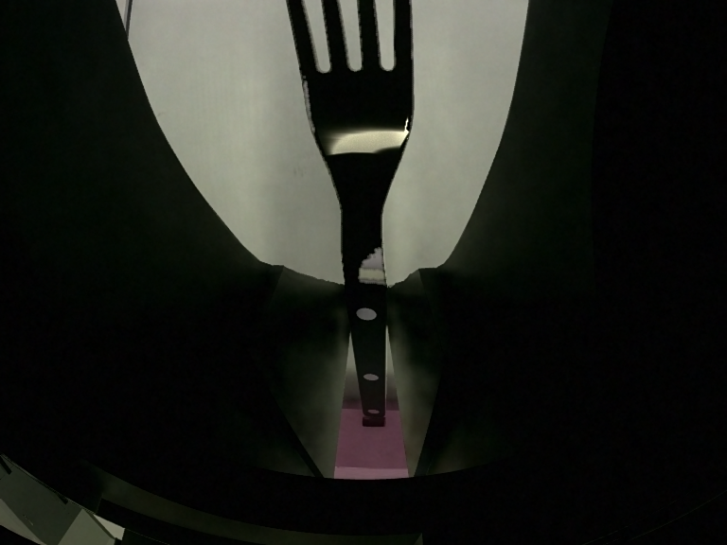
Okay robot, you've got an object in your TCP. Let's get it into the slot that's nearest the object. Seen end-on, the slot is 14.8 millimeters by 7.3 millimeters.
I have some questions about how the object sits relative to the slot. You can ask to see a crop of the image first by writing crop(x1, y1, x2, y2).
crop(320, 360, 420, 460)
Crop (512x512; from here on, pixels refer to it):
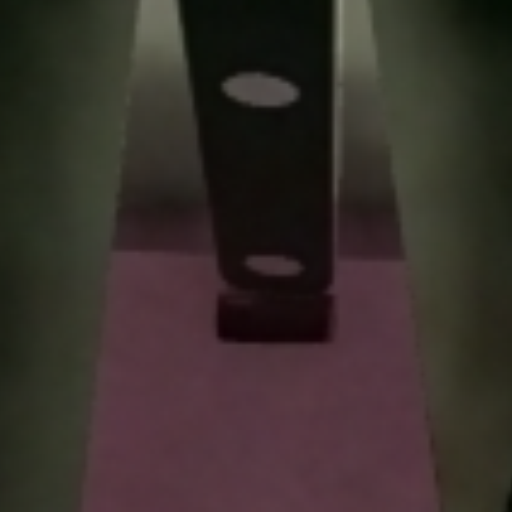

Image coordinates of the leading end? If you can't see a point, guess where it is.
(278, 276)

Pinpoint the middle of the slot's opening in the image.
(275, 317)

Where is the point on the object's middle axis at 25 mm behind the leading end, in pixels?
(274, 200)

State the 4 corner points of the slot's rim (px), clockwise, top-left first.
(216, 288), (336, 291), (336, 345), (214, 341)

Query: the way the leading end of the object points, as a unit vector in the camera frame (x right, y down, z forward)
[0.05, 0.69, 0.73]

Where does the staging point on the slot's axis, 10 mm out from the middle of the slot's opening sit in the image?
(280, 285)

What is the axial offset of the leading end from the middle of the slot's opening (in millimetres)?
12.3 mm

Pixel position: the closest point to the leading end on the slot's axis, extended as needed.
(281, 277)

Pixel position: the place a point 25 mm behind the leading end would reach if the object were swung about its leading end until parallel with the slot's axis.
(291, 181)

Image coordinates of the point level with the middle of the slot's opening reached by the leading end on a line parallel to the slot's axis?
(273, 316)

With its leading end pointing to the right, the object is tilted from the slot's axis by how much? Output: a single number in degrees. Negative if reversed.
3

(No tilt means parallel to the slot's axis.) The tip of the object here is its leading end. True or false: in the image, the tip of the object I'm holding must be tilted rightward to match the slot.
False

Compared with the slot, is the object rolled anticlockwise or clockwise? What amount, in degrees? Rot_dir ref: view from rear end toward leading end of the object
Clockwise, 6°

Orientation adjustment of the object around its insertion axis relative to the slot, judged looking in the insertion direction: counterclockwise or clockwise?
counterclockwise

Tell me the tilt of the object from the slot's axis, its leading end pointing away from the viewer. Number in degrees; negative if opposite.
6

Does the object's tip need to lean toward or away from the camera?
It needs to lean toward the camera.
